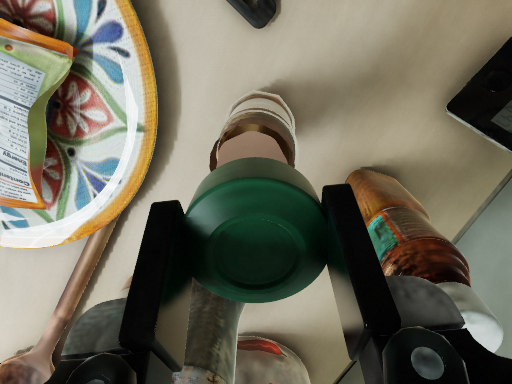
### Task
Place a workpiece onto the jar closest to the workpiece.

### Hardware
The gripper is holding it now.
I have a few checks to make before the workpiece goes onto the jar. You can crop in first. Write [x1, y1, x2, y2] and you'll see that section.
[150, 80, 350, 280]
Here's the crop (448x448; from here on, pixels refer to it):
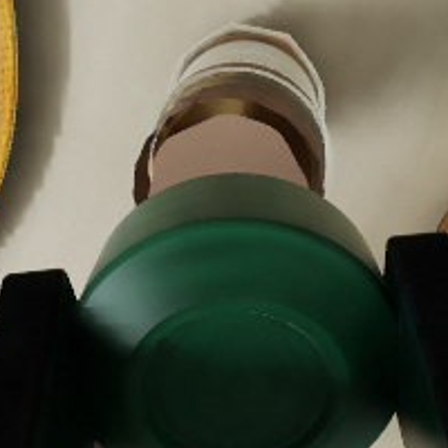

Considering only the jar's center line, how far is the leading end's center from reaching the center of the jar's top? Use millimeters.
35.7 mm

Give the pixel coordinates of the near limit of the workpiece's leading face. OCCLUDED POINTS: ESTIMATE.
(259, 172)

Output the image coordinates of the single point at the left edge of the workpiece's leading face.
(91, 289)

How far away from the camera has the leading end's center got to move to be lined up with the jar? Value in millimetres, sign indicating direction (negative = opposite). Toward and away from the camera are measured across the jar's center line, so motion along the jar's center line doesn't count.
-4.3

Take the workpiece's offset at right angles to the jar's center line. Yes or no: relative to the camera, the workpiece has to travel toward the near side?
Yes

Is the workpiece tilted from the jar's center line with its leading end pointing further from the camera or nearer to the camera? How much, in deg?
4 degrees nearer

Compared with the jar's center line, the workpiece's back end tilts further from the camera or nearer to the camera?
Further

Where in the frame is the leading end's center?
(236, 306)

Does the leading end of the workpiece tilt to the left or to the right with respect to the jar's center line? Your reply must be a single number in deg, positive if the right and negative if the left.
-4

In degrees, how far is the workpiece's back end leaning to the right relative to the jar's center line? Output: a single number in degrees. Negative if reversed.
+4

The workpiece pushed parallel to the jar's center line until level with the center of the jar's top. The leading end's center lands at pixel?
(245, 220)
